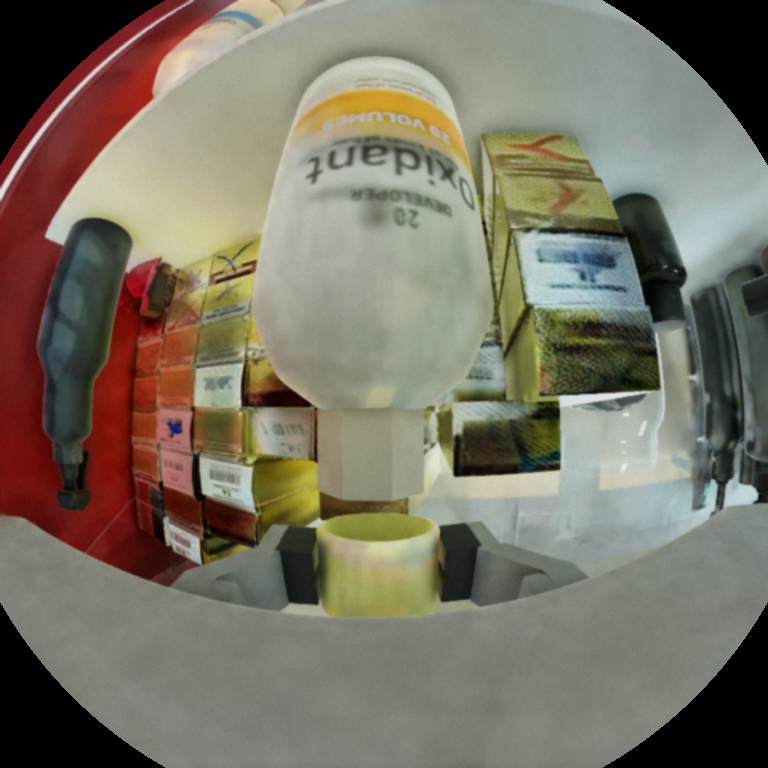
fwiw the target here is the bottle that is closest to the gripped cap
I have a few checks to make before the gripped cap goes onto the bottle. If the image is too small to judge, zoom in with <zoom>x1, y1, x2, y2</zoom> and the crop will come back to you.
<zoom>280, 440, 500, 660</zoom>
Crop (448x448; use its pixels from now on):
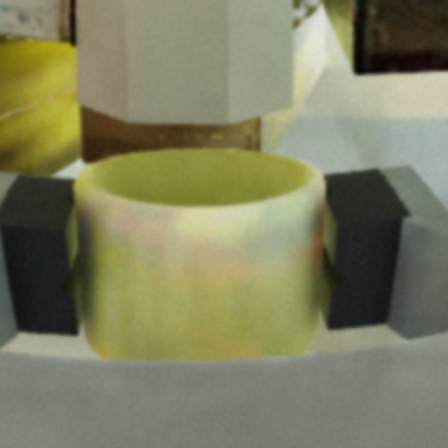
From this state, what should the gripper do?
Tilt the gripped cap's back end 5° further from the camera, pivoting on its leading end. Move the gripped cap 2 mm to the left and 2 mm nearer to the camera. Then slide it straight on.
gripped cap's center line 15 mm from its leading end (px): x=200, y=271
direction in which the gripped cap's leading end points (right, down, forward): [-0.01, -0.98, 0.19]
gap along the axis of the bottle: 11 mm
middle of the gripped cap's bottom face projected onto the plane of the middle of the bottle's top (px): x=199, y=95
